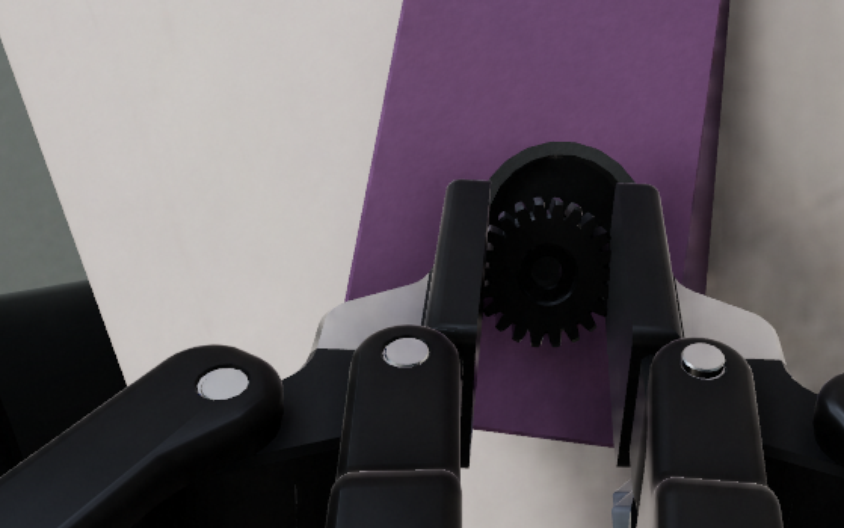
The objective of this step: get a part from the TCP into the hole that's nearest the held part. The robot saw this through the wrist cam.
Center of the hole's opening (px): (561, 228)
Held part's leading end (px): (545, 265)
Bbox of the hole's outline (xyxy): [487, 154, 634, 304]
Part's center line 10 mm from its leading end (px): (547, 272)
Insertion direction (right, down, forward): [-0.16, 0.17, 0.97]
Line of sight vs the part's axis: 6.7 deg
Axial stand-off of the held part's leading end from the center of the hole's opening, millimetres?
Can't tell exactly from nearly end-on: about 0 to 14 mm. A look from the side would settle it.
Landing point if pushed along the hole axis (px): (542, 265)
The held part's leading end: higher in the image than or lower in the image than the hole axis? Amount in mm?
6.0 mm lower
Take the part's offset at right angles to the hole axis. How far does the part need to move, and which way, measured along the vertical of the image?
6.0 mm toward the top
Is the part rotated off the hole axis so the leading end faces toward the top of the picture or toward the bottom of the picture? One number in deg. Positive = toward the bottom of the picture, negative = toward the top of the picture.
-6.5
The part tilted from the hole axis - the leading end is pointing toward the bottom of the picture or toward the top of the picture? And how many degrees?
6.5 deg up
